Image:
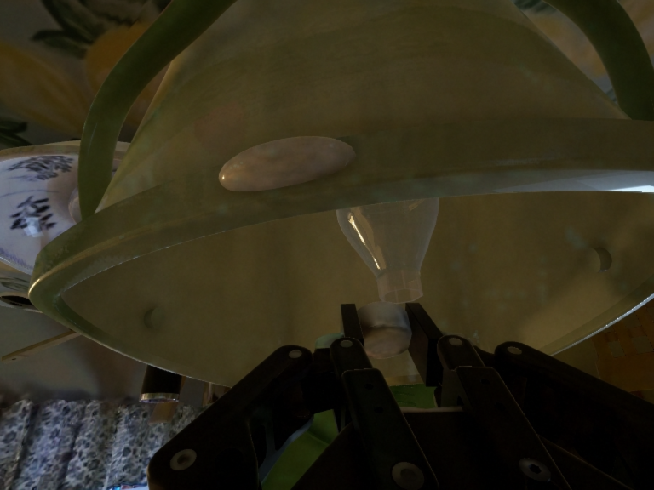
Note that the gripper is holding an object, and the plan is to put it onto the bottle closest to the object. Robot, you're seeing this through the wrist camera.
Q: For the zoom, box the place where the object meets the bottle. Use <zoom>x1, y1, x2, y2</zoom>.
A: <zoom>300, 230, 480, 410</zoom>
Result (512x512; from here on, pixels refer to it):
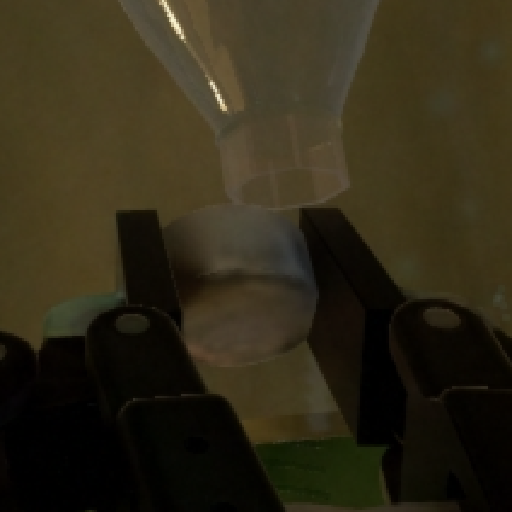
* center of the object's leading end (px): (226, 253)
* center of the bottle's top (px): (287, 189)
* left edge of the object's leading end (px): (146, 264)
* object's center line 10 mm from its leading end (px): (234, 301)
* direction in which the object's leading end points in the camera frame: [-0.02, -0.64, 0.77]
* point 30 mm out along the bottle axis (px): (314, 357)
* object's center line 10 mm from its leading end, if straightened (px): (233, 310)
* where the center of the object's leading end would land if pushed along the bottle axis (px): (218, 188)
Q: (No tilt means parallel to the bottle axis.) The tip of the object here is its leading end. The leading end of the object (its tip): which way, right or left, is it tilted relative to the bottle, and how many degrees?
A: Left, 2.8°
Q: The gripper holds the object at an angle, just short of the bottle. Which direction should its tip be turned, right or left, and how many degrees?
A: Right, 2.8 degrees
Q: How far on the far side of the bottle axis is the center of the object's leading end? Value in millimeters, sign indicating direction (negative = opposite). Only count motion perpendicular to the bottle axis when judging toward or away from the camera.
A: -5.0
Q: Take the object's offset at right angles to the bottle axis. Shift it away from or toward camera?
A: Away
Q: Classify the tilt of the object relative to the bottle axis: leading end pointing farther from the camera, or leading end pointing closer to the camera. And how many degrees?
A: 20.8 degrees farther
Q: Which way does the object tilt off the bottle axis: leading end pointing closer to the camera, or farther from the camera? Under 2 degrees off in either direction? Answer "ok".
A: farther
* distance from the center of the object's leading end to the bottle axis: 13.4 mm
